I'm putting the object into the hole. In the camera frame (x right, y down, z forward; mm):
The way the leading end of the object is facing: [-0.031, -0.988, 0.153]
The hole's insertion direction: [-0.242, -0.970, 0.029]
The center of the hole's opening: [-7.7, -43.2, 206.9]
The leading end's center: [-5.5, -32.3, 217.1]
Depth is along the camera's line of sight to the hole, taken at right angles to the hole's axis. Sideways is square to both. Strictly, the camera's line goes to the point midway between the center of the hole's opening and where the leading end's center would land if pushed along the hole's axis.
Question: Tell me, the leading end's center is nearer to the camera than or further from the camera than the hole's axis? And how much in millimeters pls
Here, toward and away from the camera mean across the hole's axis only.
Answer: 10.6 mm further
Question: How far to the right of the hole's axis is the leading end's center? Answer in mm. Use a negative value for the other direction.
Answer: -0.6
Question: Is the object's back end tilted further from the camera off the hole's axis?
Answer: no
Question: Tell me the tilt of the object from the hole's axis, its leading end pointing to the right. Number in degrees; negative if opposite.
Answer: 12
